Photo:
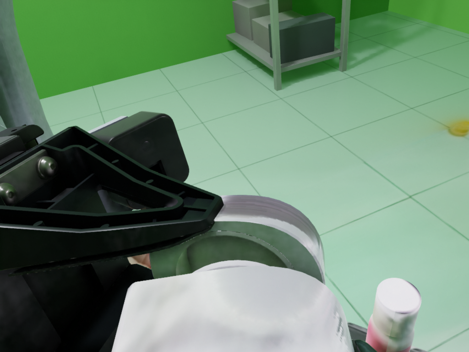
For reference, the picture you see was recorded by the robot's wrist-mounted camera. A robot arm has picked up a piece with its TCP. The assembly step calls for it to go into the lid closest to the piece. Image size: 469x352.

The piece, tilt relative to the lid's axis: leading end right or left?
left
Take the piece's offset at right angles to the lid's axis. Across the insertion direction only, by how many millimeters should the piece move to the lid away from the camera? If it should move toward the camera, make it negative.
+4.8 mm
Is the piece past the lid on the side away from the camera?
No
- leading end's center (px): (237, 308)
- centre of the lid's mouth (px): (233, 284)
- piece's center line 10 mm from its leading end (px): (237, 339)
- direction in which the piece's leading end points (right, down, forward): [0.00, -0.50, 0.86]
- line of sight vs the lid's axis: 46 degrees
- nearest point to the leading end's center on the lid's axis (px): (224, 316)
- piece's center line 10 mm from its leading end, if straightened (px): (229, 338)
